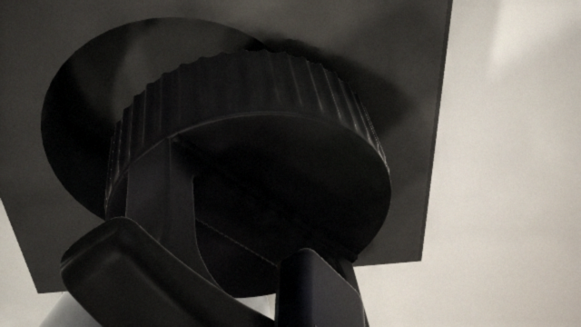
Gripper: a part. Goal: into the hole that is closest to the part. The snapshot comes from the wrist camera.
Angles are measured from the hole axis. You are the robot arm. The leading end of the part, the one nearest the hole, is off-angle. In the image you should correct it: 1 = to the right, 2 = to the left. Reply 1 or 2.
1

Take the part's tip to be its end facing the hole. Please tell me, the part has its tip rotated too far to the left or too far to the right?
Too far to the left.

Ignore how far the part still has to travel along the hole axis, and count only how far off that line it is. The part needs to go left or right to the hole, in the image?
Left

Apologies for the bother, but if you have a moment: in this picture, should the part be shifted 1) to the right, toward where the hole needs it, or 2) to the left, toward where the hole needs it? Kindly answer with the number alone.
2

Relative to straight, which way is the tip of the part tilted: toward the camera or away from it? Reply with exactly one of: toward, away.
toward

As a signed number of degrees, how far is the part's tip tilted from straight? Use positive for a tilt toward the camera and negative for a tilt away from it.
+8°
